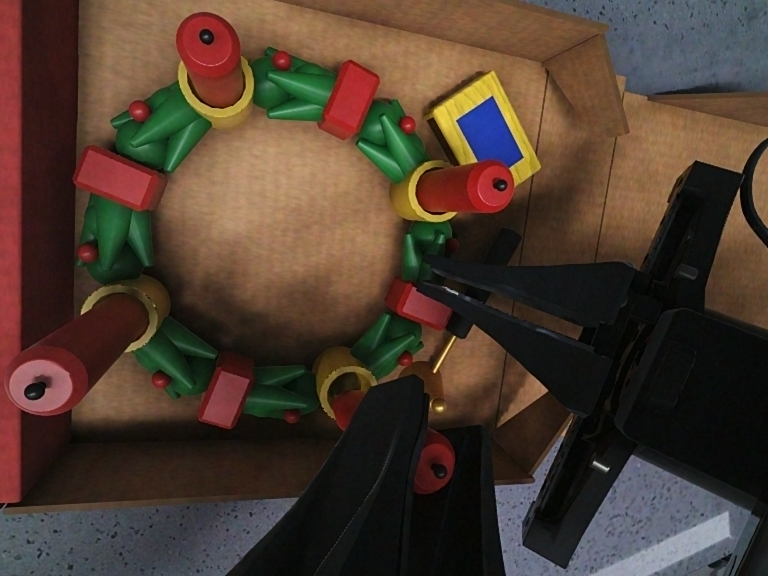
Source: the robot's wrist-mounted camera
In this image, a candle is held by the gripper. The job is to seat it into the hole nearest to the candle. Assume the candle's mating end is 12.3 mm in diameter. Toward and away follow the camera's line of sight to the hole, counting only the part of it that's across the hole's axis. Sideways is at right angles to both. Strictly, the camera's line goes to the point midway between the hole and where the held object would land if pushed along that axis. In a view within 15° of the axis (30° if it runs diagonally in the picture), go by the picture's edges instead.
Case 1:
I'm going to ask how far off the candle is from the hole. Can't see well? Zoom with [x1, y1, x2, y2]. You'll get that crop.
[290, 350, 400, 460]
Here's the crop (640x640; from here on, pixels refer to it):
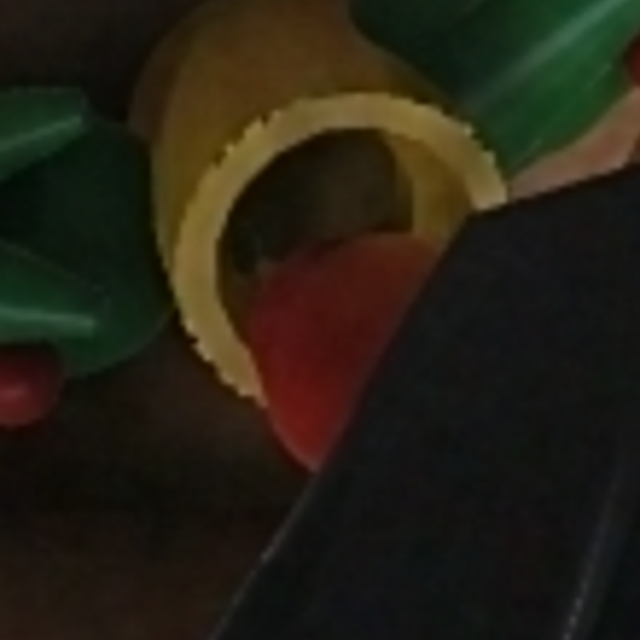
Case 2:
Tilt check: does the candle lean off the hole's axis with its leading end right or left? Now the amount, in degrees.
Left, 11°
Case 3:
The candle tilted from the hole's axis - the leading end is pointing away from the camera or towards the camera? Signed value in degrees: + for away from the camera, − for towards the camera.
5
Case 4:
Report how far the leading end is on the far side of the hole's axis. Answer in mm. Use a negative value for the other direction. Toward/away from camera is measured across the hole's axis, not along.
2
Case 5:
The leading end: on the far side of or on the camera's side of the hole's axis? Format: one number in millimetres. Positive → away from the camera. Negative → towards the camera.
2
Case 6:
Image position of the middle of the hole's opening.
(349, 256)
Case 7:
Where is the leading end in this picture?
(329, 322)
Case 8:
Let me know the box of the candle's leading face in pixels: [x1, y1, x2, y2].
[242, 232, 413, 412]
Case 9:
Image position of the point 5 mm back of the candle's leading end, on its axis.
(353, 339)
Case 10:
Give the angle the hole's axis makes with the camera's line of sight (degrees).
25°
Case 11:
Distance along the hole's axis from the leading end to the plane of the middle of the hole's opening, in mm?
4 mm
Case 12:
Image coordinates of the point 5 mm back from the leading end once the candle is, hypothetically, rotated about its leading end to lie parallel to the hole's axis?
(343, 352)
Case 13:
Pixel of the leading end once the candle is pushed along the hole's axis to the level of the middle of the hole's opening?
(318, 301)
